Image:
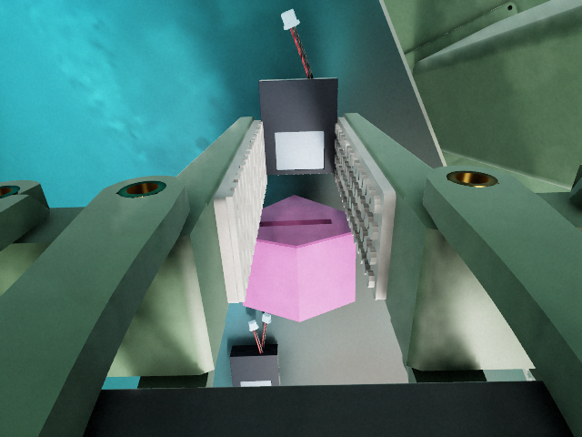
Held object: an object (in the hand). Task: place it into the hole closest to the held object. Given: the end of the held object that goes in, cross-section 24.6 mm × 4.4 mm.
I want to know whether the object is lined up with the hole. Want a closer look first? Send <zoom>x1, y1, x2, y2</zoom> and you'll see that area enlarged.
<zoom>130, 0, 480, 350</zoom>
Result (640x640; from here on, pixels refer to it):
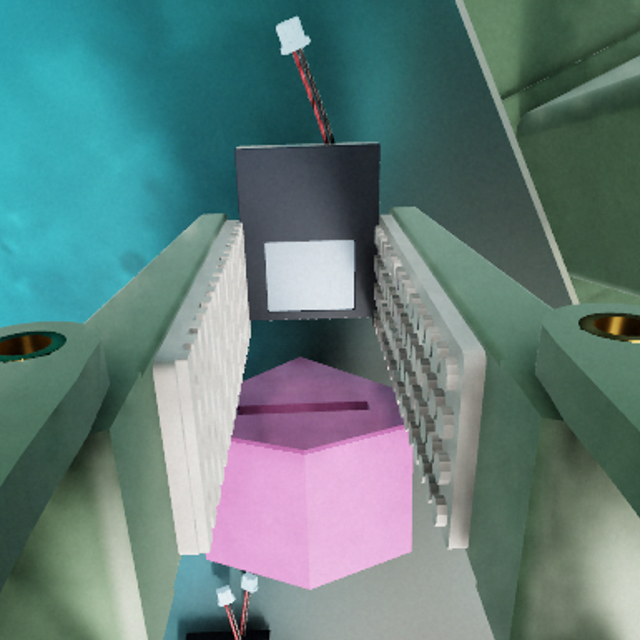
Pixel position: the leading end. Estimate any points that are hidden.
(311, 315)
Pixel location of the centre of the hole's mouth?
(302, 407)
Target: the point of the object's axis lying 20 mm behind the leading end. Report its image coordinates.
(308, 207)
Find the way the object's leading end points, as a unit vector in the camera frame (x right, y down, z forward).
[0.04, 0.90, 0.44]
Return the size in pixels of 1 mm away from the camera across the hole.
1.6
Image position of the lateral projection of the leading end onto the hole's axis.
(299, 318)
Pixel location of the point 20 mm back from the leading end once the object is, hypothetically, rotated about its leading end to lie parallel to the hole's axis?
(307, 206)
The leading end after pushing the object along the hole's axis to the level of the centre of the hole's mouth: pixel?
(314, 402)
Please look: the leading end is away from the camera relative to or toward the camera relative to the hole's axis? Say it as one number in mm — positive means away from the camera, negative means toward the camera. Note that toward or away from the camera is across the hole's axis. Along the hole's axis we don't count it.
3.3
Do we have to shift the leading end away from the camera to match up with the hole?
no
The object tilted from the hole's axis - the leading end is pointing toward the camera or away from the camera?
away
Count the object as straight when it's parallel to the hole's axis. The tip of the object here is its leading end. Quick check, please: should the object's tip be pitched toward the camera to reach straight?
Yes
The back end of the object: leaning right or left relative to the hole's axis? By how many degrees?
0°
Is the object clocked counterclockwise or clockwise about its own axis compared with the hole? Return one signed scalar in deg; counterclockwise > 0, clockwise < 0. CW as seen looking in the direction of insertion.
-2
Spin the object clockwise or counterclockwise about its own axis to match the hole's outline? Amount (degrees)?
counterclockwise, 2°
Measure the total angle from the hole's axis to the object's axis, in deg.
9°
